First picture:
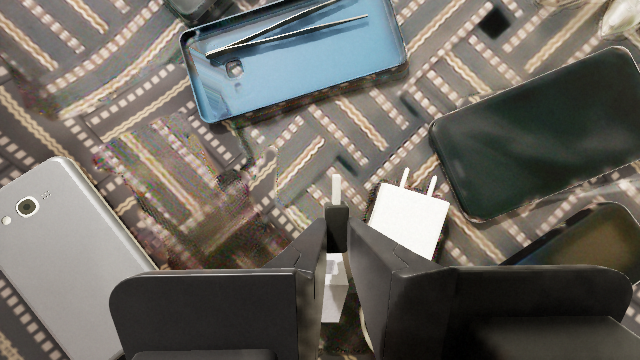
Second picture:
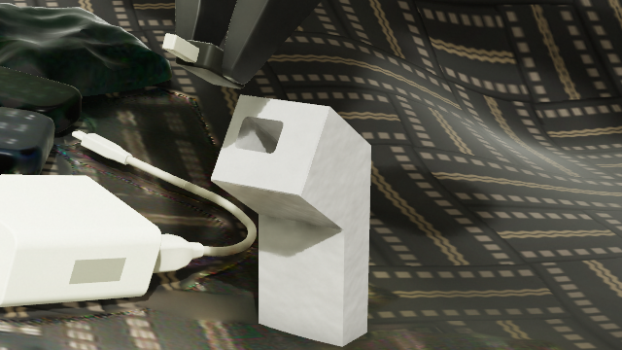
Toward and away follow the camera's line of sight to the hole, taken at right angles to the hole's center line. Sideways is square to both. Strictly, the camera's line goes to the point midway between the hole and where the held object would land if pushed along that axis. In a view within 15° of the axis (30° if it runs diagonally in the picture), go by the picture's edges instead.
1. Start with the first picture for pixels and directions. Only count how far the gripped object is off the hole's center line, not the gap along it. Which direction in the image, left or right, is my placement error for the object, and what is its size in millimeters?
Right, 3 mm
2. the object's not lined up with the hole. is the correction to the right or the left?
to the left
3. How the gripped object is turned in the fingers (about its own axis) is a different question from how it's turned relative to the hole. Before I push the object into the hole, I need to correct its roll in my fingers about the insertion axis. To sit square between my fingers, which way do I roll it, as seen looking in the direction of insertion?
Clockwise
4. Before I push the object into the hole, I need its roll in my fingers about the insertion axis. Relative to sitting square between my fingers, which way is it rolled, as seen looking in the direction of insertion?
Counterclockwise
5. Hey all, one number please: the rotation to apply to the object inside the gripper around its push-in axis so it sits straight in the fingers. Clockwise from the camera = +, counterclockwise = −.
4°
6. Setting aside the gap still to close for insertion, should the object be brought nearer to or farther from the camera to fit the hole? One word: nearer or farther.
farther
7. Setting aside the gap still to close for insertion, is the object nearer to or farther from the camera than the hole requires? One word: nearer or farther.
nearer
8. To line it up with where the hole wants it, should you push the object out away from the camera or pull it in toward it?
Push out
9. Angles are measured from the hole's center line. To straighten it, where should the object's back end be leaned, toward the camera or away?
It should be leaned toward the camera.
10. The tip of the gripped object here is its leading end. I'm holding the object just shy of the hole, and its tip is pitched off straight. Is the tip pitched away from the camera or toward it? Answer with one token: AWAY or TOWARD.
TOWARD
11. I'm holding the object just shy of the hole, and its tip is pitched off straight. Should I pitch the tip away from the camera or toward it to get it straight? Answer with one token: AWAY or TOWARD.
AWAY
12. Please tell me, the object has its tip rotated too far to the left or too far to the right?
Too far to the right.
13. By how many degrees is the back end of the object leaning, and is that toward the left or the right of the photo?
10°, toward the left.
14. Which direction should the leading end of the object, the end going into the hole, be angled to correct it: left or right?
left
